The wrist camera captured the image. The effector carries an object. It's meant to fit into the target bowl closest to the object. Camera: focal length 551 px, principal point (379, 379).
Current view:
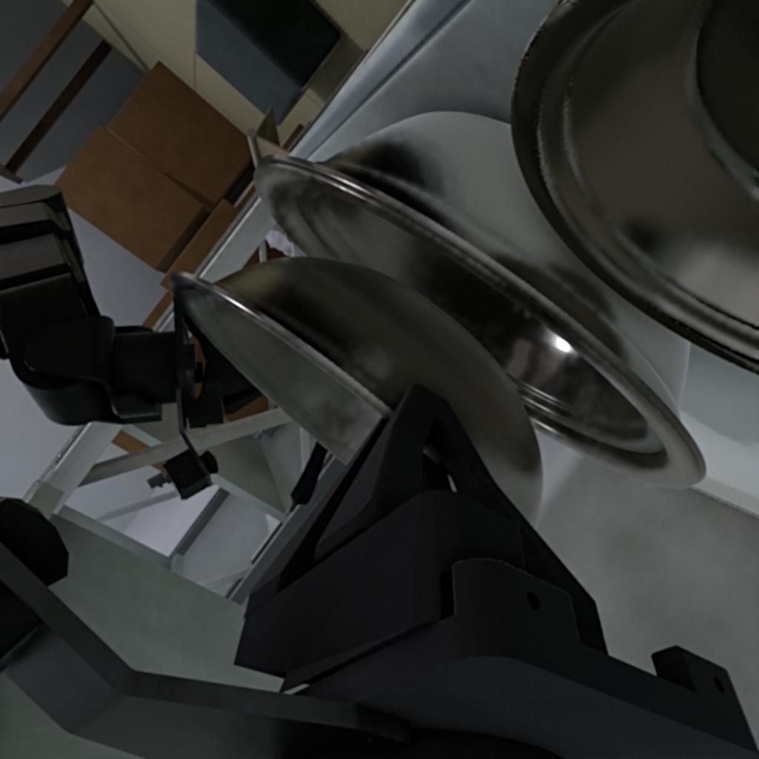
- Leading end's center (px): (419, 353)
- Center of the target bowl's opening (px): (455, 340)
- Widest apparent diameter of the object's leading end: 255 px
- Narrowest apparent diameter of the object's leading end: 84 px
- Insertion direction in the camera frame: [0.59, -0.80, 0.03]
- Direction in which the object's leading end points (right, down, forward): [0.62, -0.75, 0.24]
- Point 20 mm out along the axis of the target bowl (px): (432, 371)
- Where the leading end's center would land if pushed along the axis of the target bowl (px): (438, 326)
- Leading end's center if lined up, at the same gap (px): (436, 367)

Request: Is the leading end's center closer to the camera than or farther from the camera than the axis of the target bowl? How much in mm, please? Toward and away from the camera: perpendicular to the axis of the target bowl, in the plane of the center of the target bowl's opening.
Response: Can't tell exactly from this view: somewhere between 10.0 mm closer and 3.0 mm farther. I'd look again from closer, or from another side.

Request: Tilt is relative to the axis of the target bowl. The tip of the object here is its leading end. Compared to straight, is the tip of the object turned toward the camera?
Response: No

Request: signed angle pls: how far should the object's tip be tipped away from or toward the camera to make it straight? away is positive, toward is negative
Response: -12°

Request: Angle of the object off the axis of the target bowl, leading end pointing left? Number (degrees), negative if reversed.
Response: -2

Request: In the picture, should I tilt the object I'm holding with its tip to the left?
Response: Yes
